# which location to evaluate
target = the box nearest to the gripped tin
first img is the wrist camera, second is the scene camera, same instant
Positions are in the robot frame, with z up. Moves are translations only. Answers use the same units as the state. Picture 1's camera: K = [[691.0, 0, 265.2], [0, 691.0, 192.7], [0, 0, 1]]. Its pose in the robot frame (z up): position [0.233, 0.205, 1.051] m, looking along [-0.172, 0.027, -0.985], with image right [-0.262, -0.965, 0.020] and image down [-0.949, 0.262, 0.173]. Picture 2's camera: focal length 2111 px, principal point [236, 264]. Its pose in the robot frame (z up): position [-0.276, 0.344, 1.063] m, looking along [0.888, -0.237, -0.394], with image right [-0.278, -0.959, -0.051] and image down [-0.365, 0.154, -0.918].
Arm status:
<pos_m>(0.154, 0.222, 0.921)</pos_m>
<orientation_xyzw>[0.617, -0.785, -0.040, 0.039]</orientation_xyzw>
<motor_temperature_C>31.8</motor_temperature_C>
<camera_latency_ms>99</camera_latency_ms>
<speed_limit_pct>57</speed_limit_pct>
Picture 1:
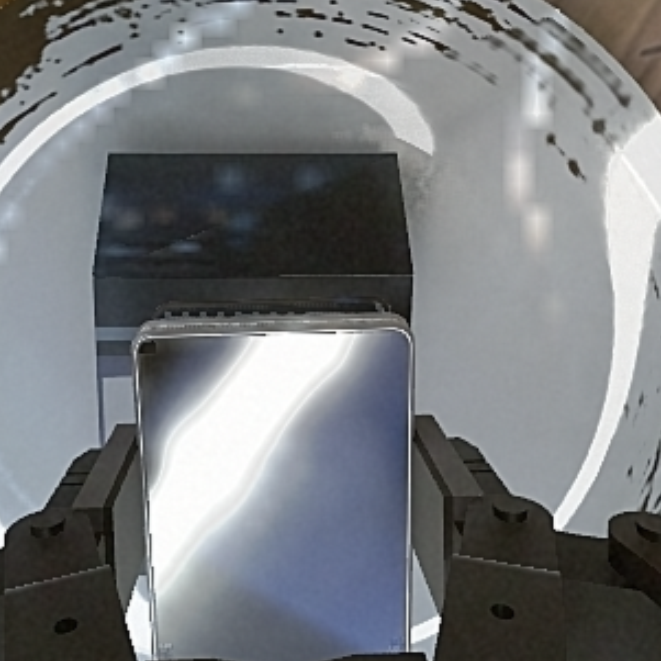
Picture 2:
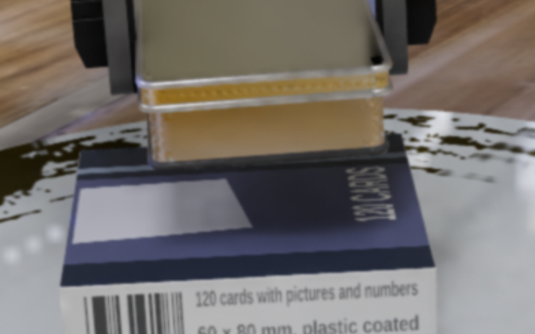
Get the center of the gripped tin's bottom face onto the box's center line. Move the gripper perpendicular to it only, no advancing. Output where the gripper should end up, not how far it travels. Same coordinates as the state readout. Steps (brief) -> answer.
Now at (0.154, 0.222, 0.921)
Move by (-0.004, 0.006, 0.000)
x: 0.154 - 0.004 = 0.150
y: 0.222 + 0.006 = 0.228
z: 0.921 + 0.000 = 0.921
=> (0.150, 0.228, 0.921)
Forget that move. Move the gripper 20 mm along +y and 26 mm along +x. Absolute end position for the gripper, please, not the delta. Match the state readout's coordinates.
(0.180, 0.242, 0.921)
